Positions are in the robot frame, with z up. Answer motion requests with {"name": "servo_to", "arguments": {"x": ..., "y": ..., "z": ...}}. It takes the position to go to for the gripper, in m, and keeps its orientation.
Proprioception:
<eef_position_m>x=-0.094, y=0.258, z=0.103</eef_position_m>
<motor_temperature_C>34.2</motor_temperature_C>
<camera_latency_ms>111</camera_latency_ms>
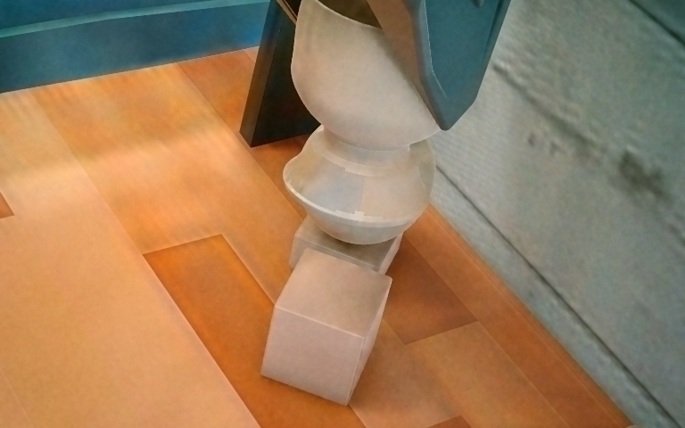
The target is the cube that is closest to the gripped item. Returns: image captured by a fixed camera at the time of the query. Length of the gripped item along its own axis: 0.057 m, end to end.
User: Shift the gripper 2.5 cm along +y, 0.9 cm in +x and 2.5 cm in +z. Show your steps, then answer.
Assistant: Now at x=-0.094, y=0.258, z=0.103
Move by x=0.009, y=0.025, z=0.025
x: -0.094 + 0.009 = -0.085
y: 0.258 + 0.025 = 0.283
z: 0.103 + 0.025 = 0.128
Answer: {"name": "servo_to", "arguments": {"x": -0.085, "y": 0.283, "z": 0.128}}
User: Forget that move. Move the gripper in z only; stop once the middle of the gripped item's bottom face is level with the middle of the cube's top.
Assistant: {"name": "servo_to", "arguments": {"x": -0.094, "y": 0.258, "z": 0.064}}
